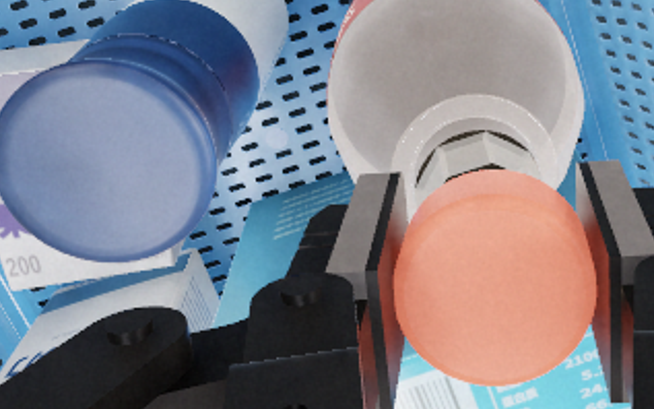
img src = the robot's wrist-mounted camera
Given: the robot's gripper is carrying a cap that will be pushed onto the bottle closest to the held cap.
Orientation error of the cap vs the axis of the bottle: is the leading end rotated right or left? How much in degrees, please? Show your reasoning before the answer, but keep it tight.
Leading end at (495, 255)
10 mm back along its center line: (495, 279)
If it were straight, that would be at (503, 285)
The difference has a component of 6.4 px left
At about 6.72 px/mm, that's 6.4 / 6.72 = 1.0 mm
Its rear end leans asin(1.0 / 10) = 6° that way, so its leading end points right
=> Right, 6 degrees

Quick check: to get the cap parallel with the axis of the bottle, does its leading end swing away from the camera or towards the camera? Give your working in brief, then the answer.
If it were straight, the cap would be seen about 27° from end-on
It's seen about 20° from end-on
Its rear end leans 27 - 20 = 7° towards the camera, so its leading end points away from the camera
=> Towards

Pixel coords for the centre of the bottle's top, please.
(486, 220)

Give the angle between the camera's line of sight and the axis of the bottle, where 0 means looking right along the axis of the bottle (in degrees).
24 degrees

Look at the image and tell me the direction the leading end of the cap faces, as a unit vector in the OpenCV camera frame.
[-0.01, -0.24, 0.97]

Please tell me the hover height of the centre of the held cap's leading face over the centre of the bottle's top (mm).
14.4 mm

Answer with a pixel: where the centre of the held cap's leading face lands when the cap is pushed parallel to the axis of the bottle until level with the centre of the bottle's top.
(486, 219)

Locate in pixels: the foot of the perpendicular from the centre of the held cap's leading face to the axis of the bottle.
(496, 256)
